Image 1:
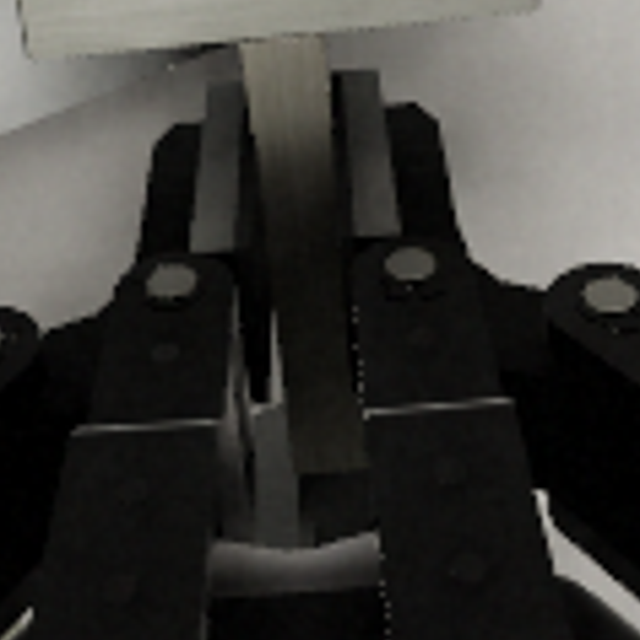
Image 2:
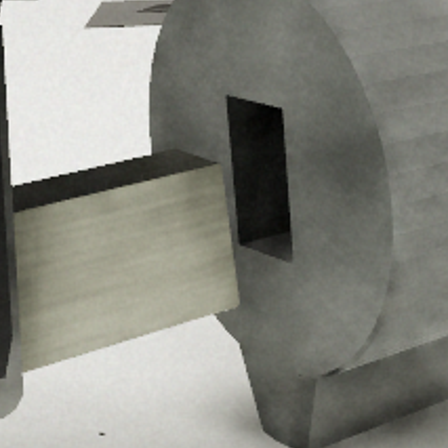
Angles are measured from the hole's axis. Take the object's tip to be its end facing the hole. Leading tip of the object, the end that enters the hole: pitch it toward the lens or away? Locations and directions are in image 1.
Away
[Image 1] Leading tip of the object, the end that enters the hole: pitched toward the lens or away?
Toward the lens
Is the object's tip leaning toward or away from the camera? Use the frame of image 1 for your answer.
It's leaning toward the camera.
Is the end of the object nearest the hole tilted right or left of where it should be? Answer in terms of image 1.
left
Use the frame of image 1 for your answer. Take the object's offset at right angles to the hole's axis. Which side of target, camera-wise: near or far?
Far.
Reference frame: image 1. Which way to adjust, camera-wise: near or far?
Near.
